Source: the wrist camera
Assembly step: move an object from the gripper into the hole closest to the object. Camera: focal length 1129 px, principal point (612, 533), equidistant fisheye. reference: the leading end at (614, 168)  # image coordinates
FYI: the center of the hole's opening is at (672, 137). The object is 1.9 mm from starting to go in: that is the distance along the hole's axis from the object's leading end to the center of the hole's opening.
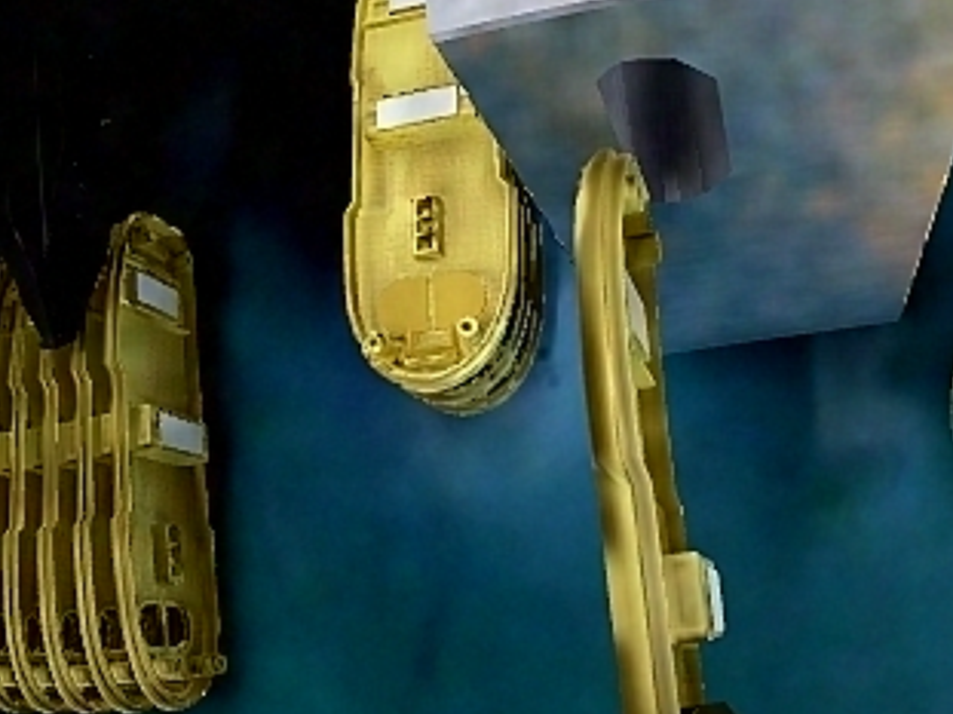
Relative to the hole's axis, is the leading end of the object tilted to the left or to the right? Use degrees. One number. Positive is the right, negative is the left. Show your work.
Leading end at (614, 168)
50 mm back along its center line: (671, 638)
If it were straight, that would be at (675, 638)
The difference has a component of 4.1 px to the left
At about 10.06 px/mm, that's 4.1 / 10.06 = 0.4 mm
Its rear end leans asin(0.4 / 50) = 0° that way
Final answer: 0
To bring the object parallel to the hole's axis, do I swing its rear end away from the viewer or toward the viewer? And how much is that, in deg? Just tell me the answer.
Toward, 1 degree
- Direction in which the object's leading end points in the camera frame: [-0.11, -0.99, 0.09]
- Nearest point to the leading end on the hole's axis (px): (675, 153)
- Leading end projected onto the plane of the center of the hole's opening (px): (612, 152)
